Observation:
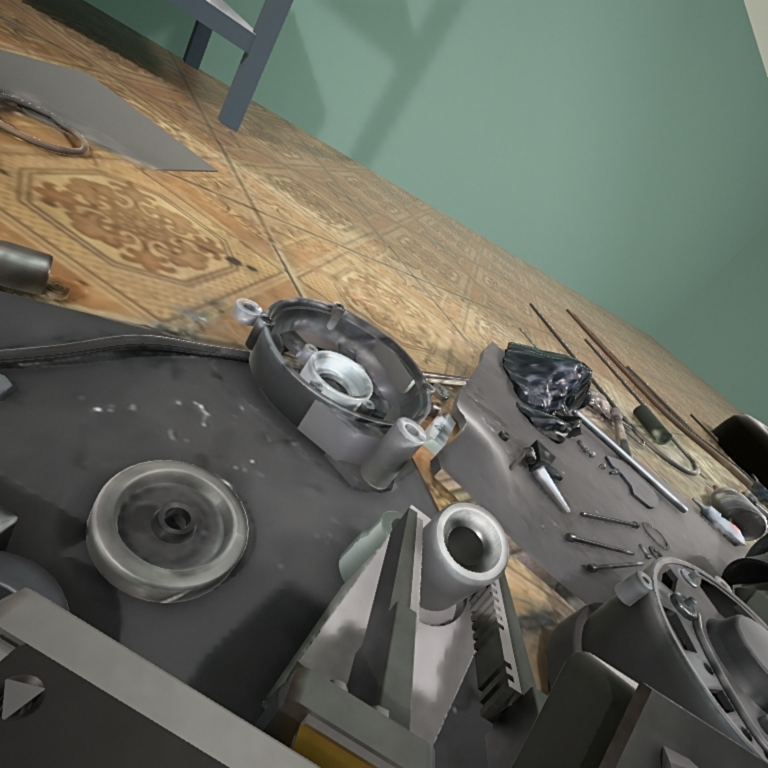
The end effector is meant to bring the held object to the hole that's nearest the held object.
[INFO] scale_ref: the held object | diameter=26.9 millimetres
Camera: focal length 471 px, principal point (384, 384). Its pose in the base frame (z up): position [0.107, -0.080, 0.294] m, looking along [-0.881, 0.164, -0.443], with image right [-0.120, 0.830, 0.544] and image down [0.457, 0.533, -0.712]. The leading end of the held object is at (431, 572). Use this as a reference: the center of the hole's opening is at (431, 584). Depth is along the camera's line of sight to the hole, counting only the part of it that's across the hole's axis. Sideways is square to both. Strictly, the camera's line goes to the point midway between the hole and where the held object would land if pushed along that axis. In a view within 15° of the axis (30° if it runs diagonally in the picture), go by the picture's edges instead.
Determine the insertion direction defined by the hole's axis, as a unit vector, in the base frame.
[-0.27, 0.23, -0.93]
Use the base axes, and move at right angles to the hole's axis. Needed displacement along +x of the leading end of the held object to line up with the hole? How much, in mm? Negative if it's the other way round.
3.5
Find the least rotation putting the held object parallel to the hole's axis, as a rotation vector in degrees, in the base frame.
[3, -4, -2]
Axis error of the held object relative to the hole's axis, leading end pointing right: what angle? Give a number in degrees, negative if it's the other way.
-5
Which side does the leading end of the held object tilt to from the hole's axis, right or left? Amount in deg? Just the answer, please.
Left, 5°
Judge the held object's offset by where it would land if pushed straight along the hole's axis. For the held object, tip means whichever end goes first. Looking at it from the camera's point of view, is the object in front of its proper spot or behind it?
behind
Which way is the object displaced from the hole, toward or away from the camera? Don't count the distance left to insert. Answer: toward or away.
away
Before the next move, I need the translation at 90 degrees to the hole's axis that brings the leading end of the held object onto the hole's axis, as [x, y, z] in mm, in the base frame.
[3.5, 1.3, -0.7]
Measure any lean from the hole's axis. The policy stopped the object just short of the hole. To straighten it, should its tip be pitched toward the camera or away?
Its tip should be pitched toward the camera.
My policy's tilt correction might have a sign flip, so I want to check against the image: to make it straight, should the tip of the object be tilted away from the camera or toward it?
The tip should be tilted toward the camera.
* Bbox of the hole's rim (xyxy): [393, 546, 467, 626]
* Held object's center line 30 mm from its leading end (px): (466, 544)
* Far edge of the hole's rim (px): (453, 559)
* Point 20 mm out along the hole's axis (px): (451, 562)
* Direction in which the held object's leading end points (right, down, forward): [-0.31, 0.60, 0.74]
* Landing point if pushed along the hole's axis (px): (429, 573)
